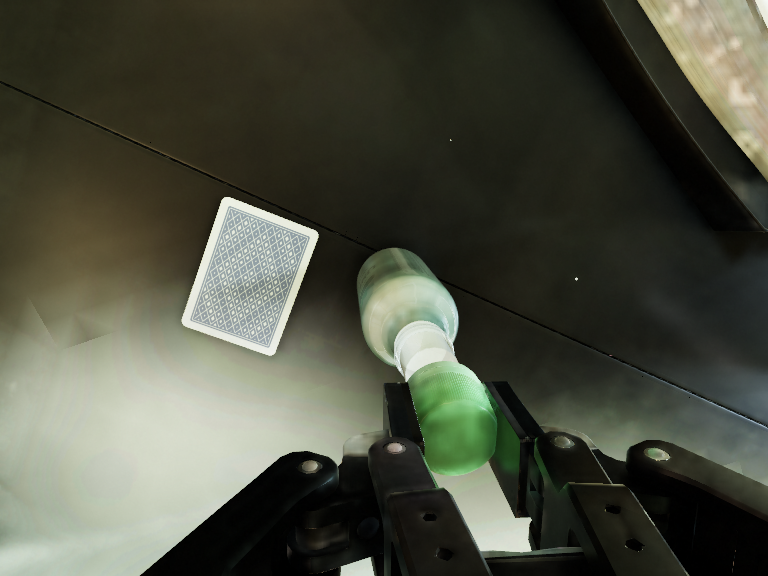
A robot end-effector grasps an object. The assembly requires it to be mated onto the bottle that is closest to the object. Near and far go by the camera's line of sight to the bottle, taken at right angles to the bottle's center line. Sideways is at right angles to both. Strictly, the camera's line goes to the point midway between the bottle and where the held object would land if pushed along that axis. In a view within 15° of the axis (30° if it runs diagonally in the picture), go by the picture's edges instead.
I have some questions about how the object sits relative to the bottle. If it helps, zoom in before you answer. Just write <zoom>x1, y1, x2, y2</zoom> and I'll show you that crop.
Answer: <zoom>300, 250, 530, 480</zoom>
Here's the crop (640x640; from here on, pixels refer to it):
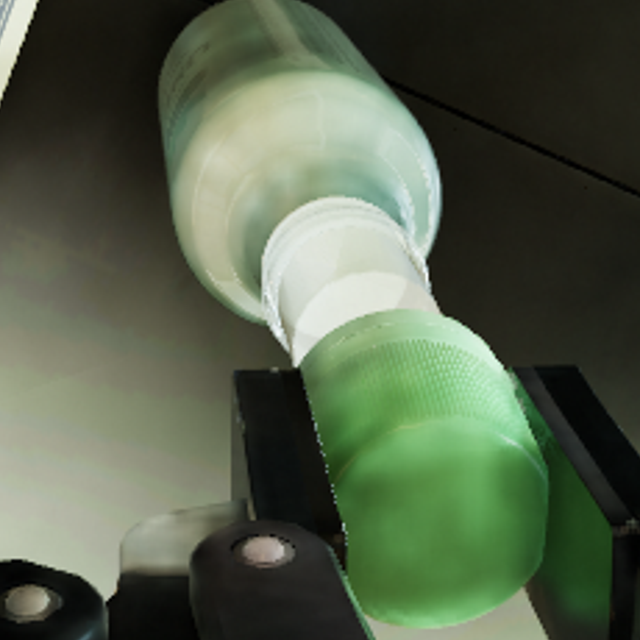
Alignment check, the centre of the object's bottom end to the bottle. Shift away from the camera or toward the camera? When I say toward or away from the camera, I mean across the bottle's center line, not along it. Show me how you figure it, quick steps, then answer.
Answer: Leading end at (394, 407), bottle at (369, 345)
Gap along the axis ≈ 33.3 mm
Pushed straight on, it lands at (350, 304)
Its miss has a component of 45.6 px toward the camera
Scale that way ≈ 7.03 px/mm
Offset = 45.6 / 7.03 = 6.5 mm
Answer: Away
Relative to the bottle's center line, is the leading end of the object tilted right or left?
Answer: Right
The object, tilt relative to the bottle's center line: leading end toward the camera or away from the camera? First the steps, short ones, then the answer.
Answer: If it were straight, the object would be seen about 26° from end-on
It's seen about 33° from end-on
Its tail end leans 33 - 26 = 7° away from the camera, so its leading end points toward the camera
Answer: Toward
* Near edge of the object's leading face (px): (354, 316)
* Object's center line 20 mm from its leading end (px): (428, 513)
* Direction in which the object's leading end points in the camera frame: [-0.07, -0.34, 0.94]
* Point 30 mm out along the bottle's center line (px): (411, 443)
